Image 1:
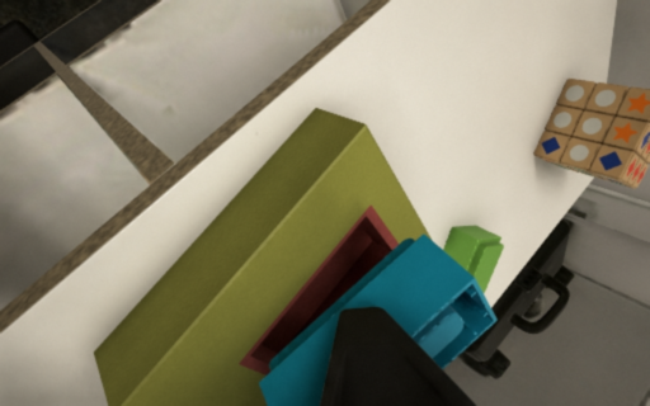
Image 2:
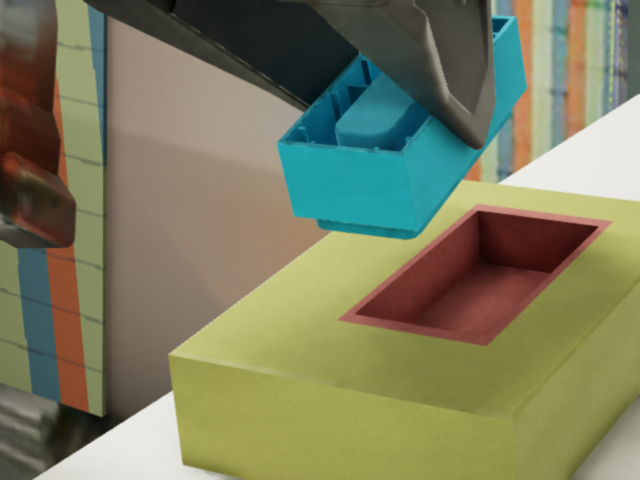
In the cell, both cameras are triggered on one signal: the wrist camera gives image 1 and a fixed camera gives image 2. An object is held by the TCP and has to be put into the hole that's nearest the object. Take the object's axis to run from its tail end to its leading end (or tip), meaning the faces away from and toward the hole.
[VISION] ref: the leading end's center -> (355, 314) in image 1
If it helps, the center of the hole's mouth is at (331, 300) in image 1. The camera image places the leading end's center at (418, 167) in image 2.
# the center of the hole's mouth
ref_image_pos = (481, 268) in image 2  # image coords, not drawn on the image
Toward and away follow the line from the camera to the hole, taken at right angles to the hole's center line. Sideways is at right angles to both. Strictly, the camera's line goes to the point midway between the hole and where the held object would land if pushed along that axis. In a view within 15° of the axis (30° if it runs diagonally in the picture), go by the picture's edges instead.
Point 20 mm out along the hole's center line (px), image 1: (366, 331)
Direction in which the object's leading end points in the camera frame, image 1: [-0.46, -0.51, 0.73]
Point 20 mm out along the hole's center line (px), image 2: (477, 189)
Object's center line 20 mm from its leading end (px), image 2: (403, 93)
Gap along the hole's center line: 22.6 mm
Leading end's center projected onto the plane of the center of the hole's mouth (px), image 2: (424, 255)
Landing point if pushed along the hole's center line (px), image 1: (314, 278)
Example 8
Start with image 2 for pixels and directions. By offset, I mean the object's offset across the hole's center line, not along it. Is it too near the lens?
No
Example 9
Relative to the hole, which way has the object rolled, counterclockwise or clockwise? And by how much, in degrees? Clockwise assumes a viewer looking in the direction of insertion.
Counterclockwise, 1°
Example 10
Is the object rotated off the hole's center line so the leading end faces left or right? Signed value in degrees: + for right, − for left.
6
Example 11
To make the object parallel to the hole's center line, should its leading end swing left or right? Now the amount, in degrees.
Left, 6°
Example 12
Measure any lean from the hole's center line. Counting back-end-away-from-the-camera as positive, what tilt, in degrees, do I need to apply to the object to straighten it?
10 degrees
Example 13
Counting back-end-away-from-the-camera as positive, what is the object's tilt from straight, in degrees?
-10 degrees
